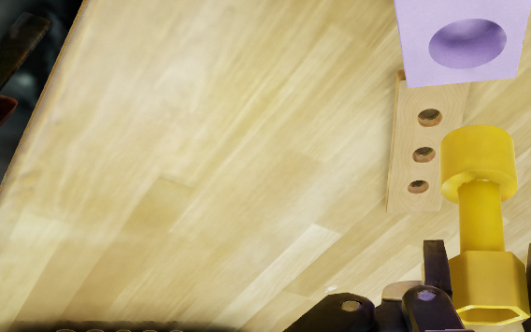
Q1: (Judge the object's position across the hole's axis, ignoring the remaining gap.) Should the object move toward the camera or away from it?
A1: toward

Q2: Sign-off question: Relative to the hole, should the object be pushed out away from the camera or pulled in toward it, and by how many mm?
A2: In toward the camera, 15.9 mm

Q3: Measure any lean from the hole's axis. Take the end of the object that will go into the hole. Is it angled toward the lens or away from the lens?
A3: Away from the lens

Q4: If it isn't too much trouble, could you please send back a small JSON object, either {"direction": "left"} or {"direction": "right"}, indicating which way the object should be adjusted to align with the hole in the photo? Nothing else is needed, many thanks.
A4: {"direction": "right"}

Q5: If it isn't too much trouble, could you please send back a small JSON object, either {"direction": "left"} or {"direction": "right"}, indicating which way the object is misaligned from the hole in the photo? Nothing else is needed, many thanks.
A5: {"direction": "left"}

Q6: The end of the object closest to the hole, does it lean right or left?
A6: It leans right.
